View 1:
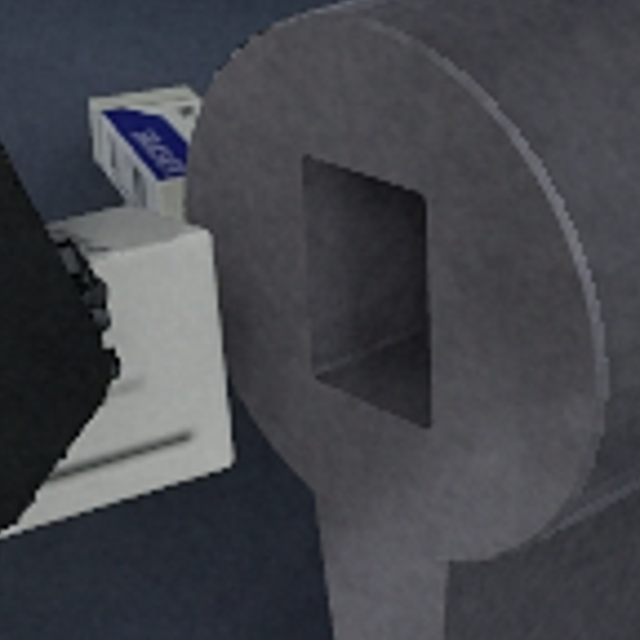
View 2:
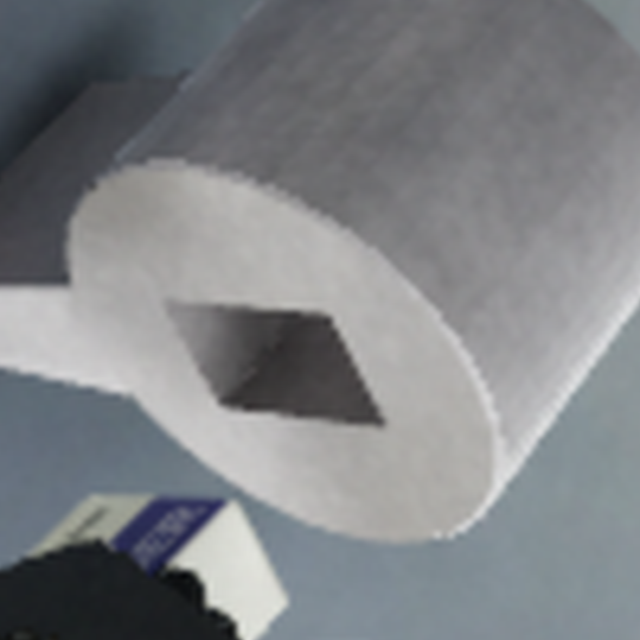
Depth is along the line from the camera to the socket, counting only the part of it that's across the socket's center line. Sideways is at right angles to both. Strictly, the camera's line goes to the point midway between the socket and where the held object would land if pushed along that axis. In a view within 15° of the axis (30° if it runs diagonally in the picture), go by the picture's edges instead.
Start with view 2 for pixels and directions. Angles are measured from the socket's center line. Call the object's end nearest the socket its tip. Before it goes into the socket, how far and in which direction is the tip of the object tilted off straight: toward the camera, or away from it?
6° away from the camera
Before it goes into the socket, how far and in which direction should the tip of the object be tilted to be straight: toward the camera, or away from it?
6° toward the camera
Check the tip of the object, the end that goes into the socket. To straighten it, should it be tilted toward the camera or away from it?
Toward the camera
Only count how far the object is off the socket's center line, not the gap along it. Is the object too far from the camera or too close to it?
Too close to the camera, by 1.6 mm.
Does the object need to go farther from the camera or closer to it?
Farther from the camera, by 1.6 mm.
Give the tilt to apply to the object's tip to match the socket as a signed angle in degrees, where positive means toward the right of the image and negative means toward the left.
-5°
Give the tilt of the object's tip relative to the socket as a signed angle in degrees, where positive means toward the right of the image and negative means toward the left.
+5°
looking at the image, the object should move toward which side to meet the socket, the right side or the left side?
the left side
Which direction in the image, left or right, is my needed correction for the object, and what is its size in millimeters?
Left, 4.3 mm
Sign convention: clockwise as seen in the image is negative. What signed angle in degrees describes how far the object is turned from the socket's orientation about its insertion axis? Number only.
6
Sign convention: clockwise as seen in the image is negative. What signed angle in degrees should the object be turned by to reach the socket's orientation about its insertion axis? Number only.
-6
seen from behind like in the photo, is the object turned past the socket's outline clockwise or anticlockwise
anticlockwise
